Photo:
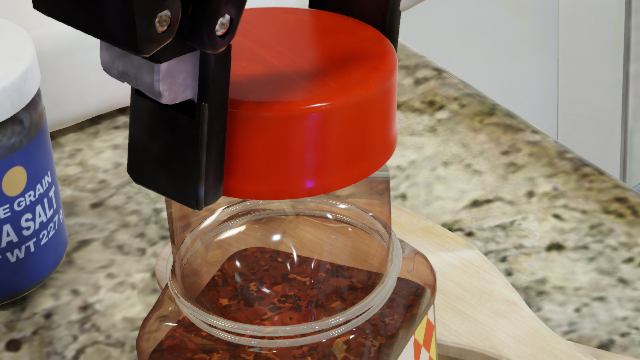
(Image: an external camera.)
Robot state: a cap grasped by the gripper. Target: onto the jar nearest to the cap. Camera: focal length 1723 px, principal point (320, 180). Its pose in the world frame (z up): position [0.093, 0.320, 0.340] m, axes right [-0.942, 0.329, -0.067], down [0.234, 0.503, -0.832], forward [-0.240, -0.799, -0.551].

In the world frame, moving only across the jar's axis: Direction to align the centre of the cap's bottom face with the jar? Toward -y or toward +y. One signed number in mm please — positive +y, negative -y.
8

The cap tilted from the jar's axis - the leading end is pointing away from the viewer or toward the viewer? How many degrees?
toward, 6°

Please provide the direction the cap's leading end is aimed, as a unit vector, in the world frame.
[0.10, 0.07, -0.99]

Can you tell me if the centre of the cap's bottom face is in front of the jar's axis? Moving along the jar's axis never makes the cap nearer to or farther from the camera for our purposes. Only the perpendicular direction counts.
no

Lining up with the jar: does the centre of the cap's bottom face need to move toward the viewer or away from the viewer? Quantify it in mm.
toward, 8 mm

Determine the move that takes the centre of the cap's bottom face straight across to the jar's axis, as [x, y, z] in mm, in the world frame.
[1.9, 7.7, 0.0]

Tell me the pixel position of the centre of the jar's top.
(277, 184)

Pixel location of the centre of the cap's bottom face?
(272, 141)

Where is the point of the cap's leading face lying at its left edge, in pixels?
(145, 144)

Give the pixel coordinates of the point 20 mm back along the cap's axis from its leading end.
(271, 59)

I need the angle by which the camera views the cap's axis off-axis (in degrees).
64°

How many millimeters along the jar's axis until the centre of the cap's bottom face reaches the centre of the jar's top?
6 mm

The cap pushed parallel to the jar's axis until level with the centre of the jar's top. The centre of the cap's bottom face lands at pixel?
(274, 165)

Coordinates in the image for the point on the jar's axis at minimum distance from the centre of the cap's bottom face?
(274, 160)

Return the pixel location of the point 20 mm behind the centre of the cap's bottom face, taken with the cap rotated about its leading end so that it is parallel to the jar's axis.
(264, 64)
